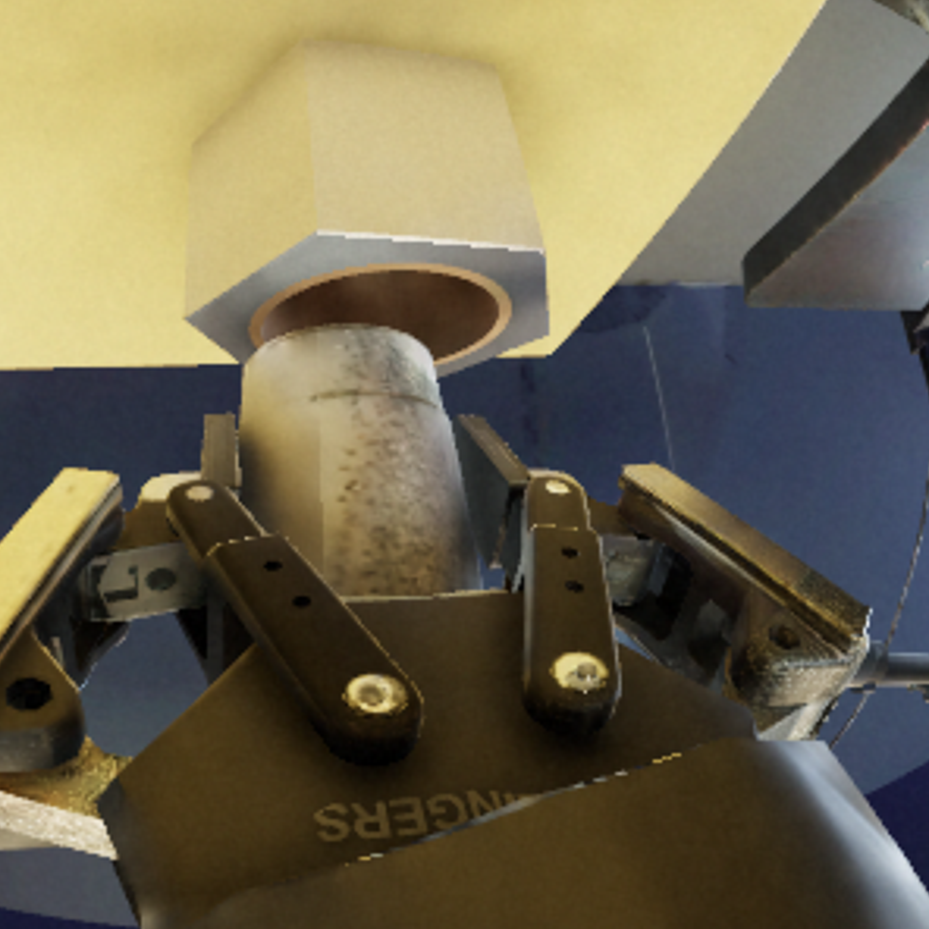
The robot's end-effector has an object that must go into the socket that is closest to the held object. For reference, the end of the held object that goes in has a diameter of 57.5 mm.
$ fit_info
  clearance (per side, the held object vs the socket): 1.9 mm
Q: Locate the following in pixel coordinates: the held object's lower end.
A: [337, 364]
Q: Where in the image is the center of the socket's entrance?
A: [380, 328]
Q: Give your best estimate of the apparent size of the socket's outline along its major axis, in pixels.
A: 238
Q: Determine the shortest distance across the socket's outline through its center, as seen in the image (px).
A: 99
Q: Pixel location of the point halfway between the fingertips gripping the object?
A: [342, 442]
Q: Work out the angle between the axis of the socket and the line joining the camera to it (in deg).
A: 66
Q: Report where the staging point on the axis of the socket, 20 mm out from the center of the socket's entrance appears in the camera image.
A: [387, 404]
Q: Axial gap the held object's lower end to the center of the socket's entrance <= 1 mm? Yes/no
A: No
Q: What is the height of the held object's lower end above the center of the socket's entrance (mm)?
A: 6.4
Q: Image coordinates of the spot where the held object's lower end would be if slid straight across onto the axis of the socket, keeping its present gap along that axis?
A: [383, 352]
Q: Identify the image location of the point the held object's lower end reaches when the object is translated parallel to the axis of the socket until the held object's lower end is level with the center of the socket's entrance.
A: [336, 341]
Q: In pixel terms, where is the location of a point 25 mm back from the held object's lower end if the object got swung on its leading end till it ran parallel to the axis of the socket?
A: [342, 459]
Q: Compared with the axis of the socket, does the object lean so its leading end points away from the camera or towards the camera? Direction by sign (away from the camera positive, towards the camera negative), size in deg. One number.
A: +3
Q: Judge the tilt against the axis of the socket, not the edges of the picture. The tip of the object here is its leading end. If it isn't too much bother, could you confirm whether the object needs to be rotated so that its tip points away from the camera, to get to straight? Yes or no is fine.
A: No
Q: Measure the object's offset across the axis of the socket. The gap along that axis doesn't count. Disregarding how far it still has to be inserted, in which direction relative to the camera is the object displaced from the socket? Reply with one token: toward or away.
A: away
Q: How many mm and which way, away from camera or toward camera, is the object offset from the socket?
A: 6.2 mm away from the camera.
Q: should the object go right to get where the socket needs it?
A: yes
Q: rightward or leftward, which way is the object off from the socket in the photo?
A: leftward
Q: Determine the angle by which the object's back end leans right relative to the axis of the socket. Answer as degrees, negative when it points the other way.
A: +1
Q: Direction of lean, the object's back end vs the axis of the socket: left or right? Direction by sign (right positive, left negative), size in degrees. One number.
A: +1
